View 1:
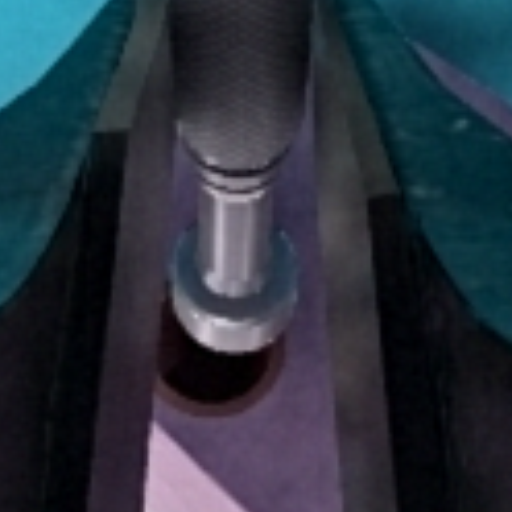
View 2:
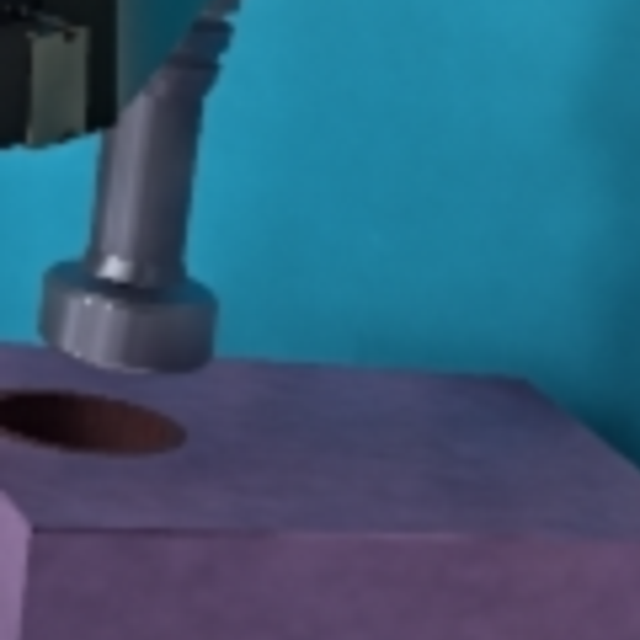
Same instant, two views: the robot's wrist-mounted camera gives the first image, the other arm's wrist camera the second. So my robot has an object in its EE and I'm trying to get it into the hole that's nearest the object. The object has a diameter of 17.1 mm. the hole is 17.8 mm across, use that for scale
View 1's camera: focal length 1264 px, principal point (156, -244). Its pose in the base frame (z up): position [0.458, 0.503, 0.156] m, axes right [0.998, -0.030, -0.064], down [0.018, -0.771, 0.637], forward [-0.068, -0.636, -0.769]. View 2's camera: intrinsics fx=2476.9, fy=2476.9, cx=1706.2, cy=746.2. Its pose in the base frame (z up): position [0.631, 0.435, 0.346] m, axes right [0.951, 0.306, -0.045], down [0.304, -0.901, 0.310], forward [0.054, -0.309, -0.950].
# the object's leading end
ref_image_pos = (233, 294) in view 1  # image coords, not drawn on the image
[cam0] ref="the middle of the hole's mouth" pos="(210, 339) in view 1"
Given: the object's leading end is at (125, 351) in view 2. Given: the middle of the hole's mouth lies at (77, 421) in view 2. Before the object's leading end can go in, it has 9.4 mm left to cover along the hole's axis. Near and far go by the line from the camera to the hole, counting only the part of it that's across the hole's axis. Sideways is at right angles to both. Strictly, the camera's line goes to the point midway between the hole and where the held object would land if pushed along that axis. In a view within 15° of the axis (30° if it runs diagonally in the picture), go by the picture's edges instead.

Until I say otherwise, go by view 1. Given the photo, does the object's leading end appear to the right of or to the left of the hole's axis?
Right
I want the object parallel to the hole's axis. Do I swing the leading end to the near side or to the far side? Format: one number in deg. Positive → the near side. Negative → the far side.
-0.2
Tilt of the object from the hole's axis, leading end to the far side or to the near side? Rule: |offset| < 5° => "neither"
neither
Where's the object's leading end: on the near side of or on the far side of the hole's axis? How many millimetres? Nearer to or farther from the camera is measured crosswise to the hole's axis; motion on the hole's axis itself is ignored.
2 mm to the far side
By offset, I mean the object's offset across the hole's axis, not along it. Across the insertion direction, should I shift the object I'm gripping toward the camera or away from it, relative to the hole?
I should shift it toward the camera.
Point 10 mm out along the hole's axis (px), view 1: (210, 305)
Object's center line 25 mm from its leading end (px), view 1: (235, 195)
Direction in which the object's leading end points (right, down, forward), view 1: [0.03, 0.77, 0.63]
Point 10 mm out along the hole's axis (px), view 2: (86, 339)
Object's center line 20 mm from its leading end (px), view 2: (144, 183)
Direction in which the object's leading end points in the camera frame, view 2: [-0.31, 0.90, 0.31]
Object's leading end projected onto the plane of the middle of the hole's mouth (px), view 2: (116, 427)
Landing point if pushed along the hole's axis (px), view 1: (233, 326)
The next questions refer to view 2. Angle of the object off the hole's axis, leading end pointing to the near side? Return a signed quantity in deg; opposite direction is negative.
+0.1
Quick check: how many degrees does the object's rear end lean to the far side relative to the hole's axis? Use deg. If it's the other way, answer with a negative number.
+0.1
